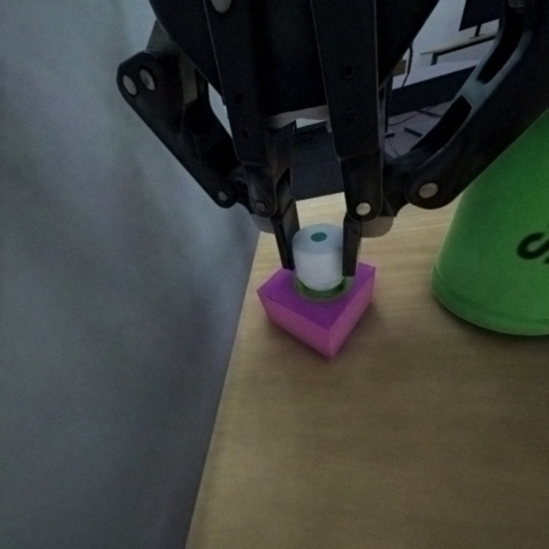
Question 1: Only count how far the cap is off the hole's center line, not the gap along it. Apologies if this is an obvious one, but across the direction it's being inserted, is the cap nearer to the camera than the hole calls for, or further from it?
nearer
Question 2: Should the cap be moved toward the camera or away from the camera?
away from the camera
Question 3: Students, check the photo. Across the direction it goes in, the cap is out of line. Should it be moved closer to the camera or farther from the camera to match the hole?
Farther
